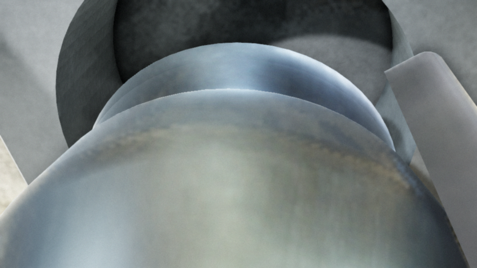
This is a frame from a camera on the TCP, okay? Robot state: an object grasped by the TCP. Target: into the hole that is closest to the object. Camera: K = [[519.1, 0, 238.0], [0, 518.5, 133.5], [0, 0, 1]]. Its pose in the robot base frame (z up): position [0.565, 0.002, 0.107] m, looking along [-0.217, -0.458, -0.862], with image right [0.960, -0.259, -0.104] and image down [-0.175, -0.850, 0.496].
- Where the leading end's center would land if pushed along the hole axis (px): (241, 179)
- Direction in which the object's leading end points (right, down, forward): [0.05, -0.49, 0.87]
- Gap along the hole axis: 3 mm
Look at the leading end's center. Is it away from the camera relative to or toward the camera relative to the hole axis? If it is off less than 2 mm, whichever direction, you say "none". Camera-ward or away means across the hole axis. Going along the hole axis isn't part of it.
Away
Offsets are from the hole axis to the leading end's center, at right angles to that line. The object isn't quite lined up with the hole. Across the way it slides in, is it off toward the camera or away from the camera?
away
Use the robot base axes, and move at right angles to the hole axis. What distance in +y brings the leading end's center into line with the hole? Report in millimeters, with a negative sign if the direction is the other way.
+10
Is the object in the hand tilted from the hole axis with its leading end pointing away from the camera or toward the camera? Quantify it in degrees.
Away, 1°
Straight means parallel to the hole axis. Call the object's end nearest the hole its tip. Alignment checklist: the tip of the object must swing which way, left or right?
right
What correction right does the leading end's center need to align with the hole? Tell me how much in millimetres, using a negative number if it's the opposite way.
-3
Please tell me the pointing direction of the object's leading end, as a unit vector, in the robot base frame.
[-0.06, 0.01, -1.00]
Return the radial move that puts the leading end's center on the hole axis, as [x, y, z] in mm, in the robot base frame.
[1.3, 9.8, 0.0]
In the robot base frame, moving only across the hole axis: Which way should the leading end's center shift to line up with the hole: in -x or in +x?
+x
